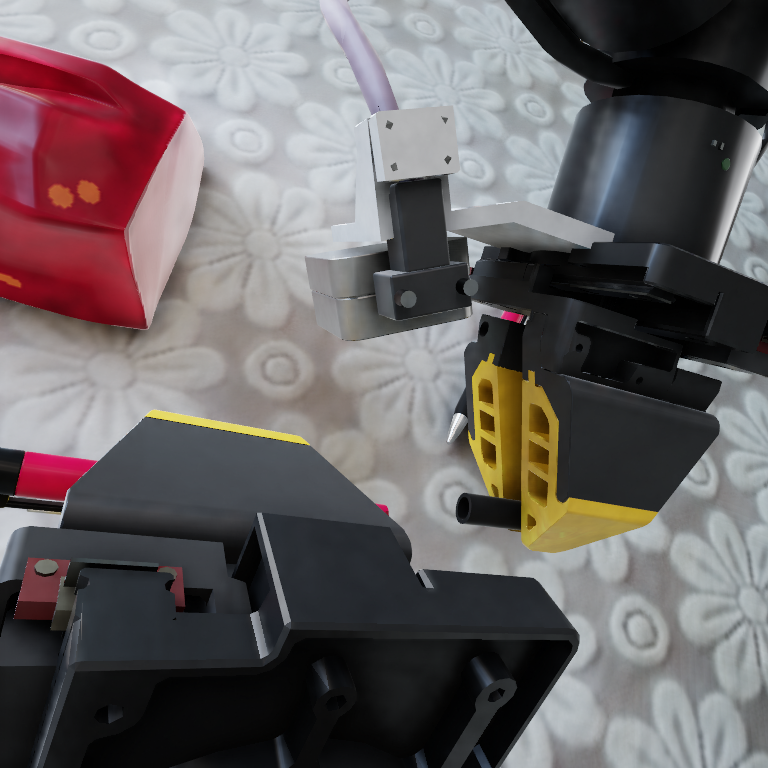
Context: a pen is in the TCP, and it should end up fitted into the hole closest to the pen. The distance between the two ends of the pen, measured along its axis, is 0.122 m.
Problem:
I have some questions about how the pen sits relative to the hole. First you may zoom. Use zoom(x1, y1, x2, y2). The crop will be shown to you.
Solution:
zoom(350, 450, 530, 630)
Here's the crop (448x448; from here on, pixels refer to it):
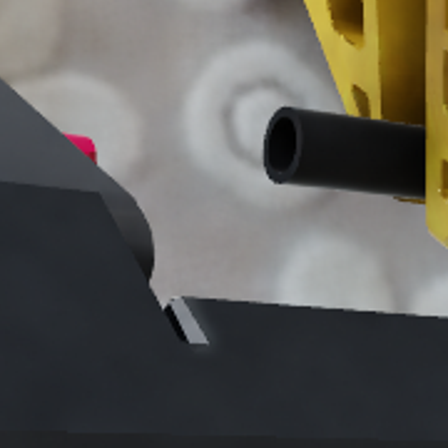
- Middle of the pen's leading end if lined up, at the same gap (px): (76, 118)
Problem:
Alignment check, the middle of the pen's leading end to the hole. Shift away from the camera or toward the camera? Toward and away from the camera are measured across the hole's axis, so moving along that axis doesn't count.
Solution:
Away
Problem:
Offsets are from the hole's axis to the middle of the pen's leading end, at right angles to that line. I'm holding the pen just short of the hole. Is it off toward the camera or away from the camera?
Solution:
It's off toward the camera.
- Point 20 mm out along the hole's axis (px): (149, 127)
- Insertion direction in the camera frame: [0.92, 0.19, 0.36]
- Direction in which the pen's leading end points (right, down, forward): [0.85, 0.21, 0.48]
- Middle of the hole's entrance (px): (281, 144)
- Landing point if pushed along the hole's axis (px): (290, 190)
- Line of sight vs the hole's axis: 59.6°
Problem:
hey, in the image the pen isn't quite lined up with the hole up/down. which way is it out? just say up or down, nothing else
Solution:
down
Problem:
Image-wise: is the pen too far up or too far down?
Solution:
Too far down
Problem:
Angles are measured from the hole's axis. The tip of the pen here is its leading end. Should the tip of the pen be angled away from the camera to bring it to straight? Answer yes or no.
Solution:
no
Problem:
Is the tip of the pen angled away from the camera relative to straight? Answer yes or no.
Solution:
yes
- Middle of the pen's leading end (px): (81, 166)
